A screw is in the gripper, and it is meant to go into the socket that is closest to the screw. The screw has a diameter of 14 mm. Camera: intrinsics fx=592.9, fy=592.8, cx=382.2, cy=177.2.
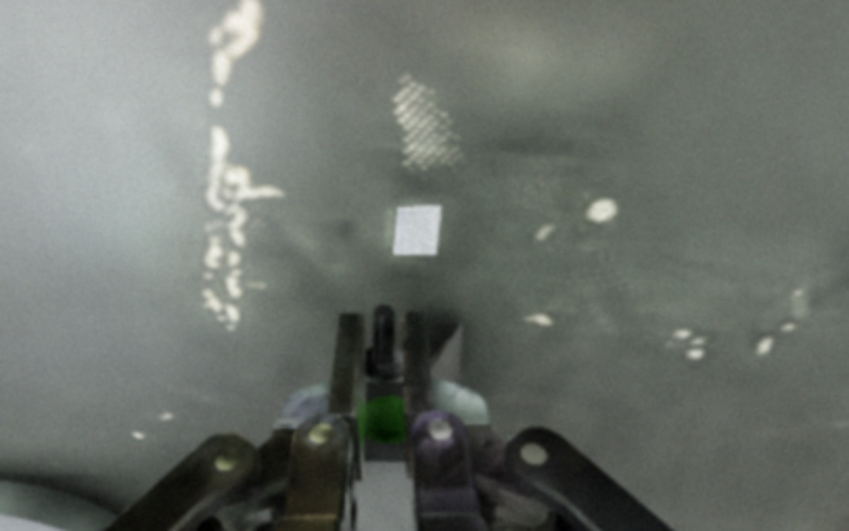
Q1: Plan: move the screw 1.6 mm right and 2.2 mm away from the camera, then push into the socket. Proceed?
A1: No. That move goes the wrong way. Swing the screw's back end 4° toward the camera, pivoting on its leading end. Move the screw 1.6 mm right and 2.2 mm toward the camera. Then push it straight in.
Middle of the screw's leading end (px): [382, 373]
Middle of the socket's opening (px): [388, 418]
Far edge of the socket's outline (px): [388, 399]
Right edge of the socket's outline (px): [413, 418]
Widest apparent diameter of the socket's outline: 50 px
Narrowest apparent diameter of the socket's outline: 40 px
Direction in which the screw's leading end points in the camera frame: [-0.02, 0.93, 0.37]
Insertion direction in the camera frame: [0.01, 0.90, 0.44]
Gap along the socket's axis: 15.4 mm
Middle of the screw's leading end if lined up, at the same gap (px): [388, 379]
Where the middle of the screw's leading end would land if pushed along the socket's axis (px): [382, 412]
